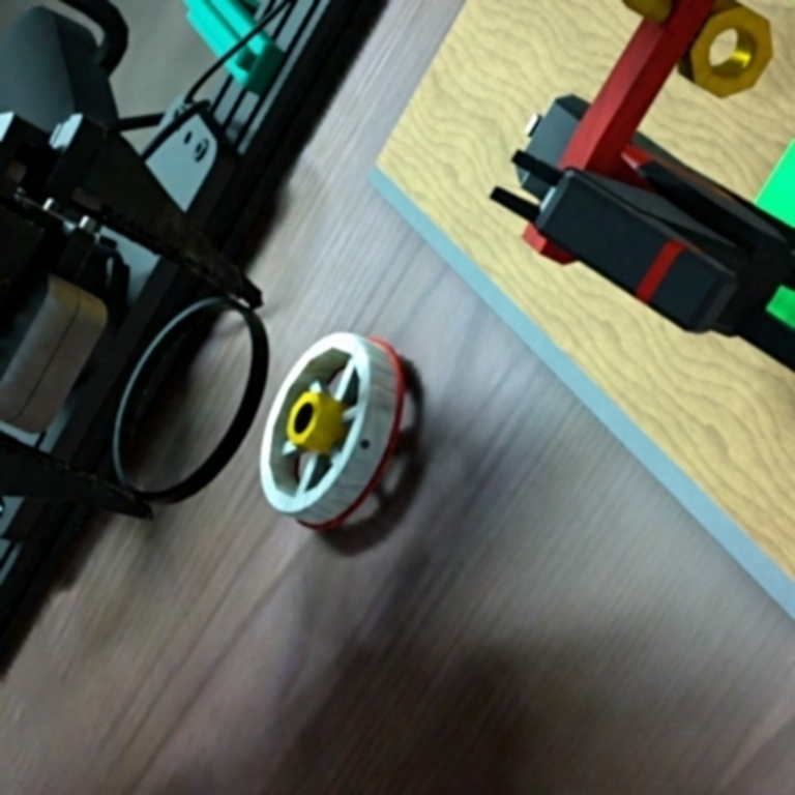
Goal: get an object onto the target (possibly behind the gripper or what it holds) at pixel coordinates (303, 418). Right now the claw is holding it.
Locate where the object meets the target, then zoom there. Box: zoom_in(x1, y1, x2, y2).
zoom_in(40, 210, 360, 530)
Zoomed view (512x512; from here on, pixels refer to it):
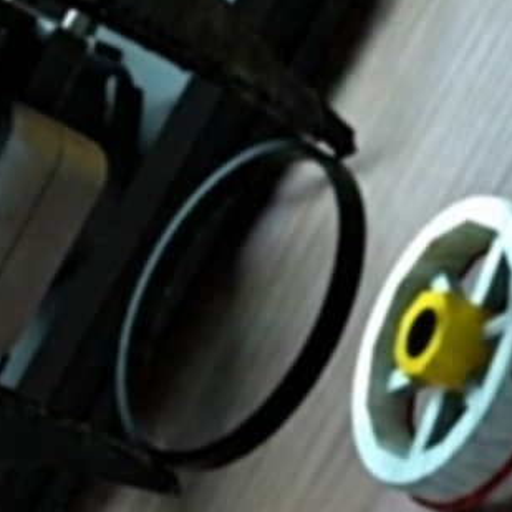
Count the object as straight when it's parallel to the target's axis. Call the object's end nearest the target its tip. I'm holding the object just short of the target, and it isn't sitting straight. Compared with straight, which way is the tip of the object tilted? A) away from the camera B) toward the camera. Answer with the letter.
A
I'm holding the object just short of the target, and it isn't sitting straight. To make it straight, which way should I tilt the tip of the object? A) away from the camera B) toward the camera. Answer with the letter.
B
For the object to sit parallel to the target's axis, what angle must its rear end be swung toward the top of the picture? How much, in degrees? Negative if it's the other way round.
-5
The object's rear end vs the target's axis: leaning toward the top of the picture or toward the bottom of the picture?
up
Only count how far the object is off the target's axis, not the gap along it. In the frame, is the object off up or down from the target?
down
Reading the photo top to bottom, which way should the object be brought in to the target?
Toward the top
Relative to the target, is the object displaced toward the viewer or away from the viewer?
Toward the viewer
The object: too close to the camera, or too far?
Too close
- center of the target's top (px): (420, 332)
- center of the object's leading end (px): (249, 309)
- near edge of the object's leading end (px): (338, 346)
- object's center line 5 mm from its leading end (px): (231, 300)
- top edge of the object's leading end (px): (325, 152)
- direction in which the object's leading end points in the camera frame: [0.70, 0.39, 0.60]
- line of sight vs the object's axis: 59 degrees
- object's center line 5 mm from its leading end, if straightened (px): (229, 301)
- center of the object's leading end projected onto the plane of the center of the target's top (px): (409, 370)
